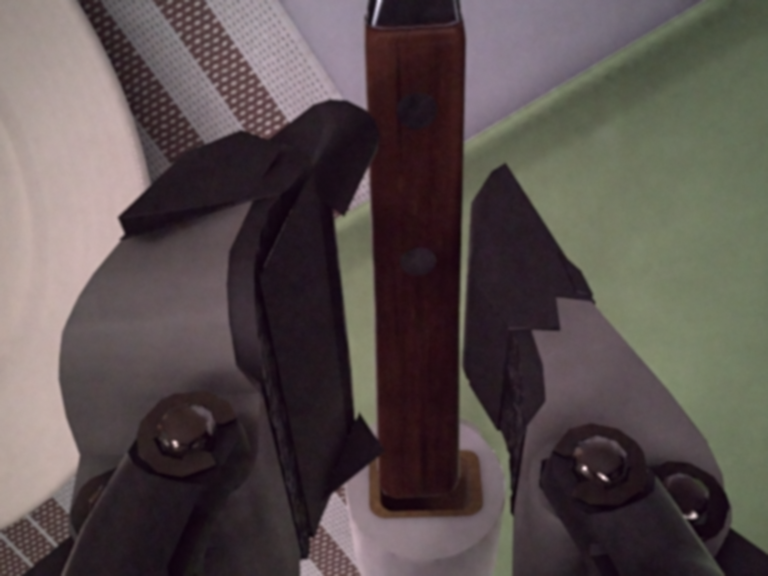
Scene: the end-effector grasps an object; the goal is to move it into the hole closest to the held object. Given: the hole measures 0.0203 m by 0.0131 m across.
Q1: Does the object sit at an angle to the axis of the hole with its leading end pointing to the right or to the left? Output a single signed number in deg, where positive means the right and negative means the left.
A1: 0
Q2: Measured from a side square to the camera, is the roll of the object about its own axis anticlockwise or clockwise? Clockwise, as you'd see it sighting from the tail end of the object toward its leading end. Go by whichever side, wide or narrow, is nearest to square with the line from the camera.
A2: Anticlockwise
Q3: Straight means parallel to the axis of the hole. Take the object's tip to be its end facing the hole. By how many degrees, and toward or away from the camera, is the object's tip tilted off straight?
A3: 8 degrees, toward the camera.
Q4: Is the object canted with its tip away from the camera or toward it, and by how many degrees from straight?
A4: Tip toward the camera, 8°
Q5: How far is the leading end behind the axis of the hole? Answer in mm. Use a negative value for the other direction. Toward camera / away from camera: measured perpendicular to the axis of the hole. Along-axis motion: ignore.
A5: -8.1
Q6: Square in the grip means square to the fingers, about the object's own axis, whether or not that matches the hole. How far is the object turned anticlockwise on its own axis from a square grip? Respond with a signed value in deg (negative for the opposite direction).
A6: 4
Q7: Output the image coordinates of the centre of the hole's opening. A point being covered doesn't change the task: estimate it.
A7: (425, 483)
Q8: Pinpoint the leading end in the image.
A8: (417, 481)
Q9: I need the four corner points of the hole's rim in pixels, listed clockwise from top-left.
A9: (379, 458), (468, 455), (472, 509), (379, 512)
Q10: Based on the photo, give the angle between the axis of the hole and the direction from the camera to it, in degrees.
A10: 27 degrees
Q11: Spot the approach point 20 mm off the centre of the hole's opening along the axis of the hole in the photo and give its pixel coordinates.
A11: (424, 437)
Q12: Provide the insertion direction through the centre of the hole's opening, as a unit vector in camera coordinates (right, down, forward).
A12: [0.04, 0.64, 0.77]
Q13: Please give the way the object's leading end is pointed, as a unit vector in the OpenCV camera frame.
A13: [0.03, 0.74, 0.67]
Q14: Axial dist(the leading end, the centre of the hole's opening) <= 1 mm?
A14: No
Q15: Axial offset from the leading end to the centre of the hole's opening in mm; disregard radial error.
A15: 16.5 mm
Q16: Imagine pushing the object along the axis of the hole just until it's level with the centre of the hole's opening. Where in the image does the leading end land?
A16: (418, 517)
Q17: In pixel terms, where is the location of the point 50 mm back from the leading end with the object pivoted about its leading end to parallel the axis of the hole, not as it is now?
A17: (414, 333)
